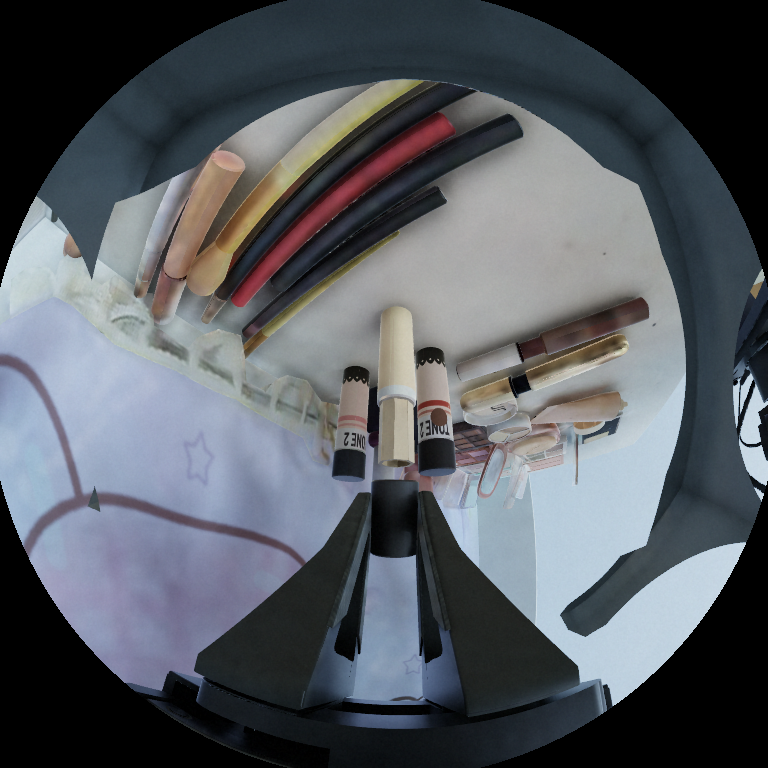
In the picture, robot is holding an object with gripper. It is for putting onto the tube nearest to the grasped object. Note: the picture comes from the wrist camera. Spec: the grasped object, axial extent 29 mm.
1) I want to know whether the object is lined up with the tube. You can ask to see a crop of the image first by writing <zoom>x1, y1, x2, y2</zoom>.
<zoom>330, 410, 500, 580</zoom>
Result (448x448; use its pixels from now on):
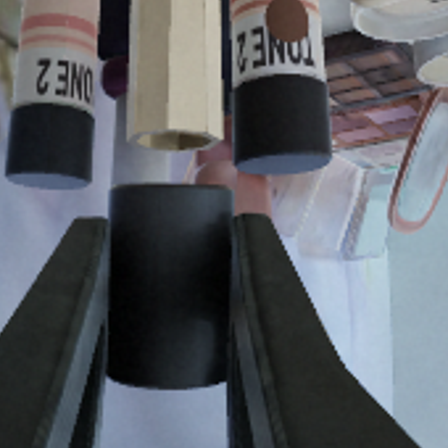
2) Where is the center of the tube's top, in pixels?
[174, 141]
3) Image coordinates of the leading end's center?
[171, 186]
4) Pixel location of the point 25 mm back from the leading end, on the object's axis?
[168, 352]
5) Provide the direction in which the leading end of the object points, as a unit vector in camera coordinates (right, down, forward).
[0.02, -0.91, 0.40]
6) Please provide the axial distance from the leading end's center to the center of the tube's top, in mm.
6.5 mm
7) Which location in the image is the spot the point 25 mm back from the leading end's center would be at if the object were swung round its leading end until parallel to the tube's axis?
[169, 354]
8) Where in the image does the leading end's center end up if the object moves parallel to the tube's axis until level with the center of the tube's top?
[172, 145]
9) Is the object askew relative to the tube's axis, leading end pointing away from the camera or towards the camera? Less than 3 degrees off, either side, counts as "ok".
Towards
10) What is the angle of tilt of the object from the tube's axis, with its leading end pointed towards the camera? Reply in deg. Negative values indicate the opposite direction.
+8
